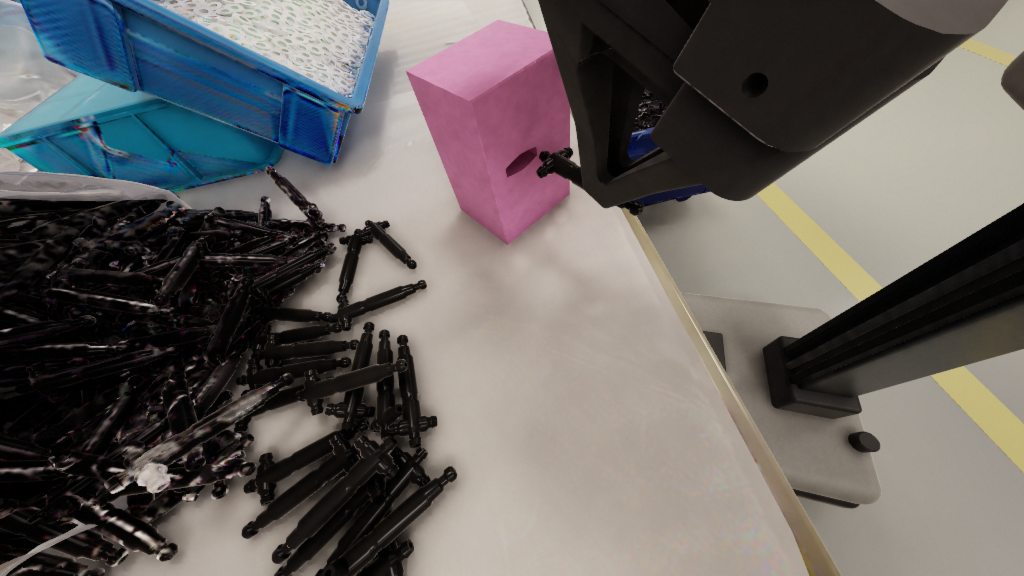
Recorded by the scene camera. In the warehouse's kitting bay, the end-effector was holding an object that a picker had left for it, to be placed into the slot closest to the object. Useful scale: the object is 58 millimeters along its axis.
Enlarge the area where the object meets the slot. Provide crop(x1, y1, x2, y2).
crop(470, 30, 680, 240)
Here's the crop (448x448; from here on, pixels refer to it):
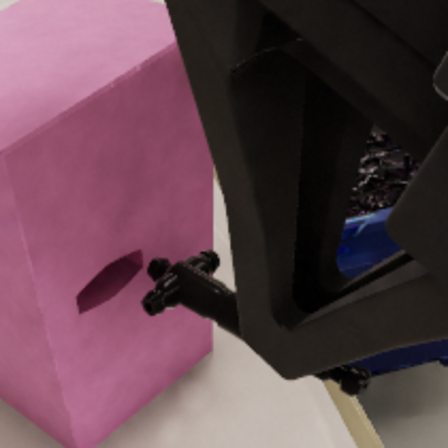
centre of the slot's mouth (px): [110, 281]
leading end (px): [154, 267]
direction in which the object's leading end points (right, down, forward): [-0.67, -0.59, 0.45]
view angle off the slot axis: 50.7 deg
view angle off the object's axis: 54.2 deg
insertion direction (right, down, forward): [-0.67, -0.57, 0.47]
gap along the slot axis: 8.7 mm
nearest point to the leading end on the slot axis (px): [135, 295]
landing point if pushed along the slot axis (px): [128, 253]
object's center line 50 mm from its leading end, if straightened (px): [334, 359]

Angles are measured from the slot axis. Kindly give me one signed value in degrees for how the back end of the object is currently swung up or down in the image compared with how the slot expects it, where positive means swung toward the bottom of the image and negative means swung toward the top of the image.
+1.6°

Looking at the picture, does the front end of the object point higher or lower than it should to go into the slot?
higher

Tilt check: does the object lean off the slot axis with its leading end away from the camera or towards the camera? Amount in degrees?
towards, 0.9 deg

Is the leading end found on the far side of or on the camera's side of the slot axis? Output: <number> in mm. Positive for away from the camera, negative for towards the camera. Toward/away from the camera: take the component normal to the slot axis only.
+1.7

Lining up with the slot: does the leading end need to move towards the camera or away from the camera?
towards
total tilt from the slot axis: 1.9 deg
